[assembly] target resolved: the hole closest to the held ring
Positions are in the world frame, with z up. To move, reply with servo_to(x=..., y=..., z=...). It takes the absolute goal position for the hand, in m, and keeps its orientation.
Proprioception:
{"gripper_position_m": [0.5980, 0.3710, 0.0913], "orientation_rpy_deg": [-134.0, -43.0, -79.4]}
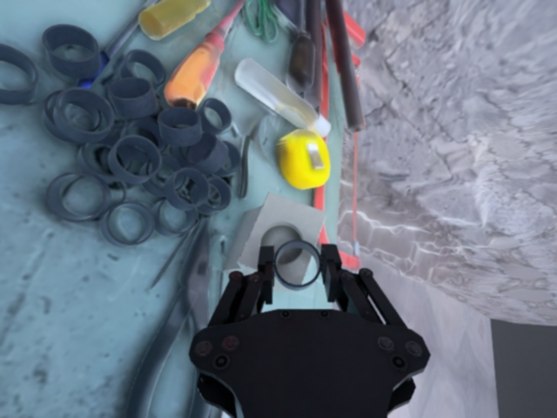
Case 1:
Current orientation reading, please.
[-134.0, -43.0, -79.4]

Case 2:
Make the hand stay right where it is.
servo_to(x=0.5980, y=0.3710, z=0.0913)
